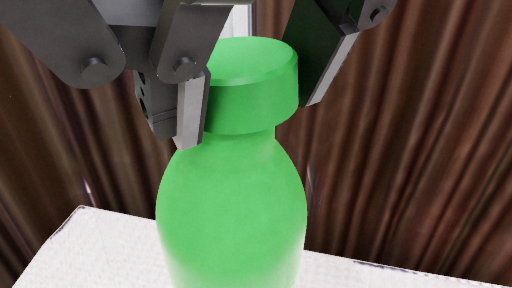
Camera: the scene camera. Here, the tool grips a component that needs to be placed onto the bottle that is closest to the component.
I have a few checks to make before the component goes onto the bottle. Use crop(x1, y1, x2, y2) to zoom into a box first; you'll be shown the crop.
crop(130, 0, 360, 230)
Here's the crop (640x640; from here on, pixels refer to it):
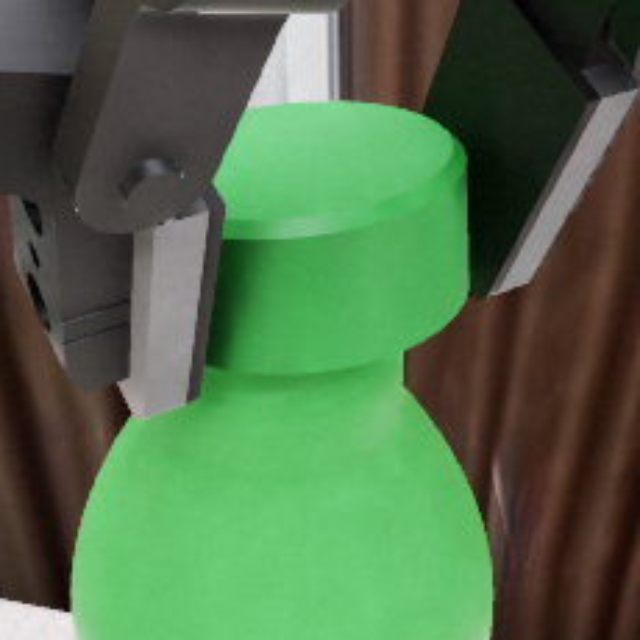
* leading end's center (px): (306, 289)
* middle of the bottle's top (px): (270, 315)
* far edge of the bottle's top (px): (269, 242)
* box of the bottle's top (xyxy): [139, 243, 401, 401]
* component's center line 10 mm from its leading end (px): (298, 214)
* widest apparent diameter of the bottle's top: 263 px
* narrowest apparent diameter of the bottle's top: 158 px
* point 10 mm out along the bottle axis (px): (267, 248)
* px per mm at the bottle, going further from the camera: 4.7
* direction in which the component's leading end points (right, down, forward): [0.07, 0.84, 0.54]
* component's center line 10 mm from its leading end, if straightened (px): (304, 219)
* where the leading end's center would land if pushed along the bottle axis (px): (306, 318)

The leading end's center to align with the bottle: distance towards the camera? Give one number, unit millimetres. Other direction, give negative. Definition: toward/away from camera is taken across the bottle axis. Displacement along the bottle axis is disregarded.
-0.8

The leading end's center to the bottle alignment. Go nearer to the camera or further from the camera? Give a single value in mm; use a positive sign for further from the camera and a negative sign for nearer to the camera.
0.8

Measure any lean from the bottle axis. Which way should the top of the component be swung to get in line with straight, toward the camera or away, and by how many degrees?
Toward the camera, 8°

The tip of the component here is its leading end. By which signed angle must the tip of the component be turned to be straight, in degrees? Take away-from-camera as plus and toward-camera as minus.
+8°

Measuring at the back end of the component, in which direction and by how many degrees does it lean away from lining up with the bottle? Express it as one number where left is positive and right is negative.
+4°

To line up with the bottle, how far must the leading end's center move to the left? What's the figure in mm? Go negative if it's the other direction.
4.5

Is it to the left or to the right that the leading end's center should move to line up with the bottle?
left
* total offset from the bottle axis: 4.6 mm
